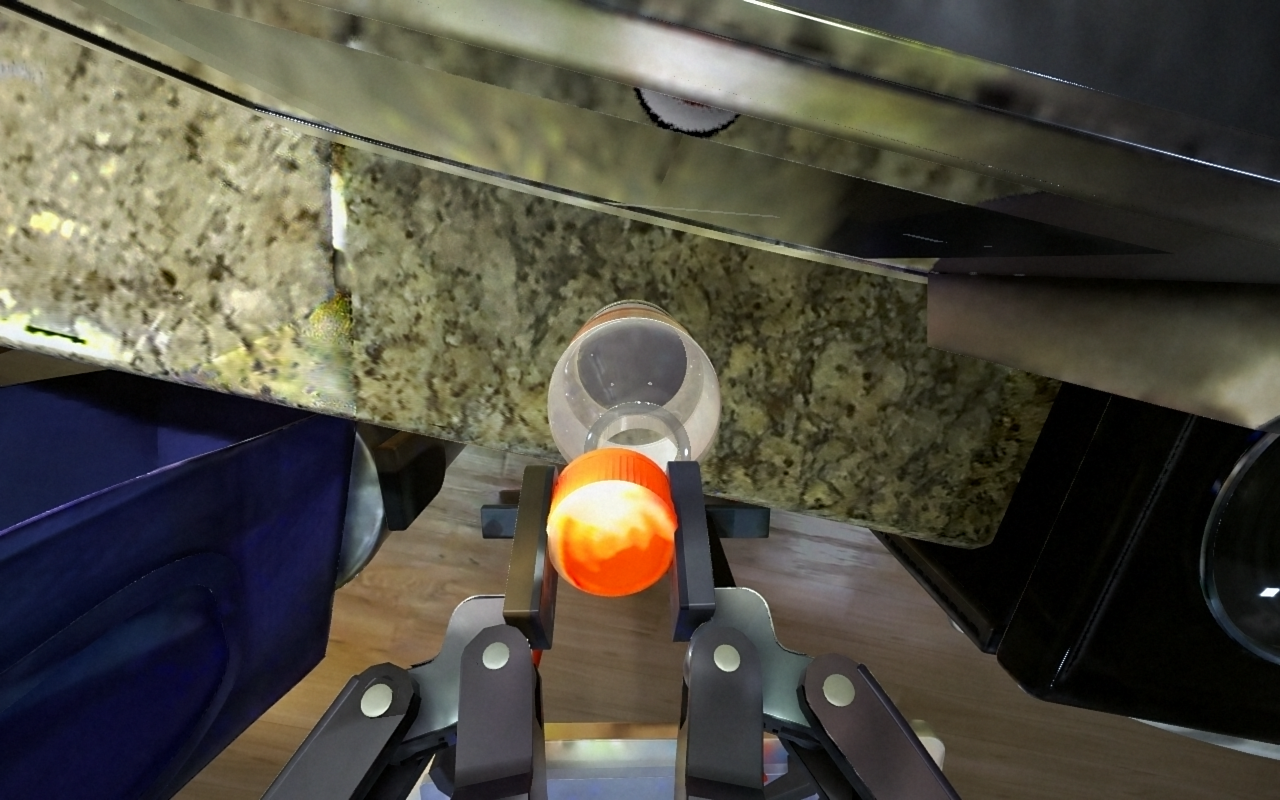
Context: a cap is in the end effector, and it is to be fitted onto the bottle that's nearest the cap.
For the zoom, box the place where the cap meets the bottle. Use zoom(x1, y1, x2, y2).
zoom(440, 340, 750, 650)
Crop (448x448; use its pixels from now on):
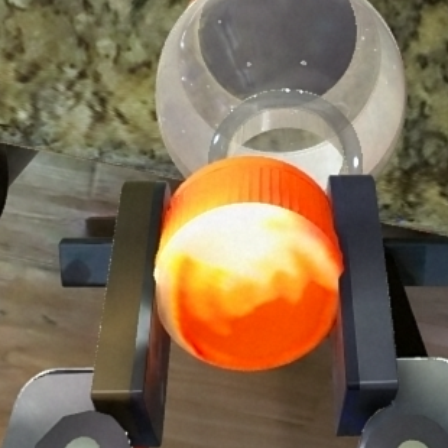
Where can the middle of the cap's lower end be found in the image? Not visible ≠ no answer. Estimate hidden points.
(250, 236)
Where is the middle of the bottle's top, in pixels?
(285, 165)
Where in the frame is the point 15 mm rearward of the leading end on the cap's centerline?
(249, 287)
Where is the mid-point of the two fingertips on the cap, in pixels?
(252, 199)
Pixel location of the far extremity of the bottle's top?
(285, 238)
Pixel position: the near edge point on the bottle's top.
(285, 90)
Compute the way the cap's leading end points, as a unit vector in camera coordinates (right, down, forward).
[-0.05, -0.31, 0.95]
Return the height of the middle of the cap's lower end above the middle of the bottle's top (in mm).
34.6 mm
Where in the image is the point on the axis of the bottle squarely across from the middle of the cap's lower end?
(289, 237)
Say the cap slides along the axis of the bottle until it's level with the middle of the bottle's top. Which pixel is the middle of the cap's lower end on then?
(254, 165)
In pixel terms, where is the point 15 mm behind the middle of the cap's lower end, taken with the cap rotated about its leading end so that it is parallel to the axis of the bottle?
(247, 281)
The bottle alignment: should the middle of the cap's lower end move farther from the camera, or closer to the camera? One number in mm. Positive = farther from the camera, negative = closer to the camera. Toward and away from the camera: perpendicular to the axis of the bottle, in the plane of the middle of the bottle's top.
0.2
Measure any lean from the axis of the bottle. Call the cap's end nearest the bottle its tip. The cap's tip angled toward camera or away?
toward
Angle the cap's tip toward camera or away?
away
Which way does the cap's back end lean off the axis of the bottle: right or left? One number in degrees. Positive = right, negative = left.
1
